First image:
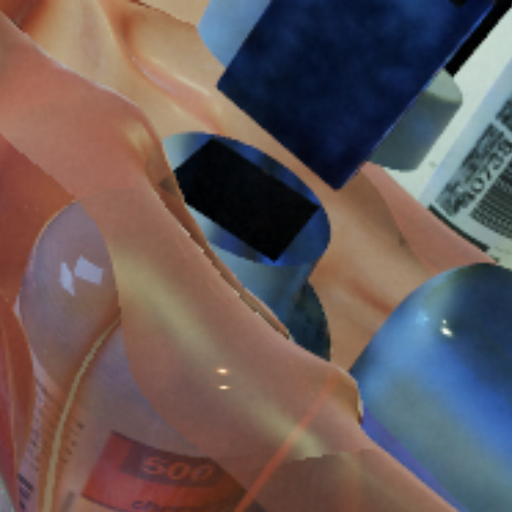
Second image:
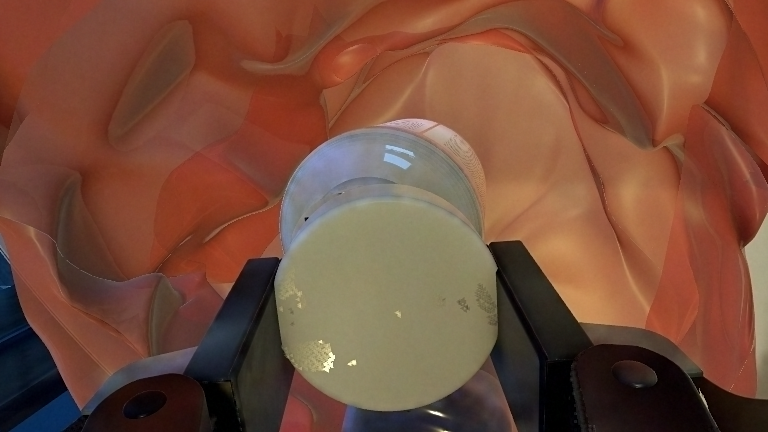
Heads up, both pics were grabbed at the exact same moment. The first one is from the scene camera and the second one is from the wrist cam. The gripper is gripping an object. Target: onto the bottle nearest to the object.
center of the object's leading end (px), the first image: (312, 93)
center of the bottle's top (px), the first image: (242, 196)
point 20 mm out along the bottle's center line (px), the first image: (300, 81)
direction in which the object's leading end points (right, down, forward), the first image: [-0.47, 0.67, 0.58]
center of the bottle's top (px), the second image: (355, 260)
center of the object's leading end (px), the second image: (387, 285)
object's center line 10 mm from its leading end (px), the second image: (387, 307)
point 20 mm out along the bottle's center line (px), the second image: (326, 293)
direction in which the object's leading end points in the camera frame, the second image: [0.00, -0.23, 0.97]
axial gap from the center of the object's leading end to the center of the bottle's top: 15 mm
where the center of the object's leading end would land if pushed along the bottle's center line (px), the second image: (401, 261)
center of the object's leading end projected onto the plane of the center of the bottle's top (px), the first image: (269, 174)

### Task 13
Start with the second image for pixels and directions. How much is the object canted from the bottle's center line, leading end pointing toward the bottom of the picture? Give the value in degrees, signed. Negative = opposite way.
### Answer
-0.3

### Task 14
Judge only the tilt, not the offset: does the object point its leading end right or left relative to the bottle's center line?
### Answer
left

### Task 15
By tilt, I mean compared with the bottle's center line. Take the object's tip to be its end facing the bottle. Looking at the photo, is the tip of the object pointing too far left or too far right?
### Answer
It's pointing too far left.
